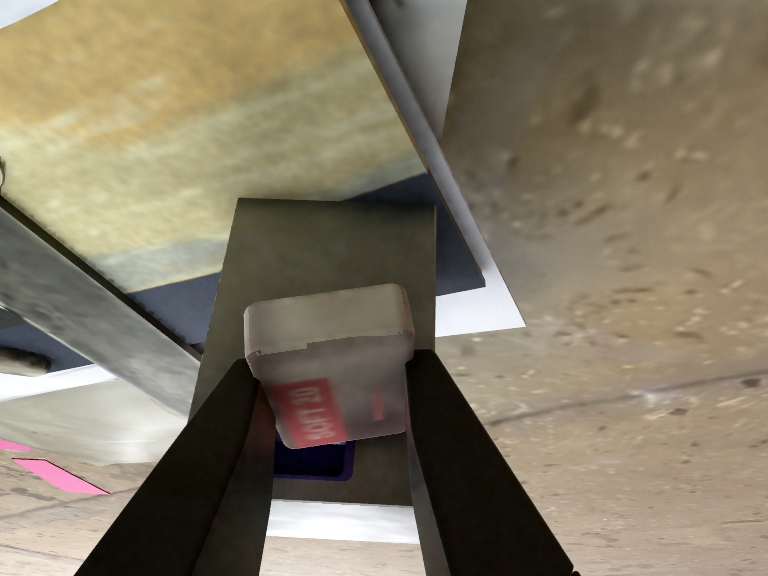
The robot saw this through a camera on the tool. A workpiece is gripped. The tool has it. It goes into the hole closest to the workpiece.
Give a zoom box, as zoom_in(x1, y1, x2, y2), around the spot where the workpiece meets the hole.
zoom_in(170, 176, 570, 576)
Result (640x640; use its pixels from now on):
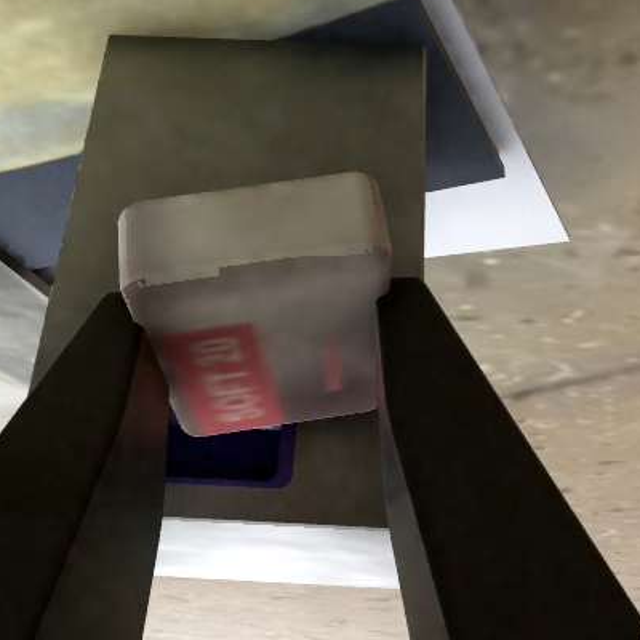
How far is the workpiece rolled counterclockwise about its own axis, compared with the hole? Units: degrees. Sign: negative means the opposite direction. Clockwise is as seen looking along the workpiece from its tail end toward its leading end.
+12
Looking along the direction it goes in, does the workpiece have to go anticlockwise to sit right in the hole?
No
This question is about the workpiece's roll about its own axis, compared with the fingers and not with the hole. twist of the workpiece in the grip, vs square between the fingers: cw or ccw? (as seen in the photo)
ccw
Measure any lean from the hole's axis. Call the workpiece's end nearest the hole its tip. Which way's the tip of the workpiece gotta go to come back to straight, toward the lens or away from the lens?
Away
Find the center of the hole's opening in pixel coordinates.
[179, 434]
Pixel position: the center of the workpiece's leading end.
[281, 390]
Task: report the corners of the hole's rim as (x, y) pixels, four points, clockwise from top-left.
[87, 390], [283, 399], [275, 481], [71, 471]
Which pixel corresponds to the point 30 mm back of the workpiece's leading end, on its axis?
[253, 235]
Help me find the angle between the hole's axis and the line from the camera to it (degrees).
20°
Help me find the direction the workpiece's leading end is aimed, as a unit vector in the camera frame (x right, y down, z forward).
[0.02, 0.57, 0.82]
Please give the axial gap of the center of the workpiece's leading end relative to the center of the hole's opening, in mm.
6.9 mm
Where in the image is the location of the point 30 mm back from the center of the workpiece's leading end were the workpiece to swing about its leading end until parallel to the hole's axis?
[259, 250]
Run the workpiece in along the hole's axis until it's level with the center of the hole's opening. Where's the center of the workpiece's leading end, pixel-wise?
[285, 413]
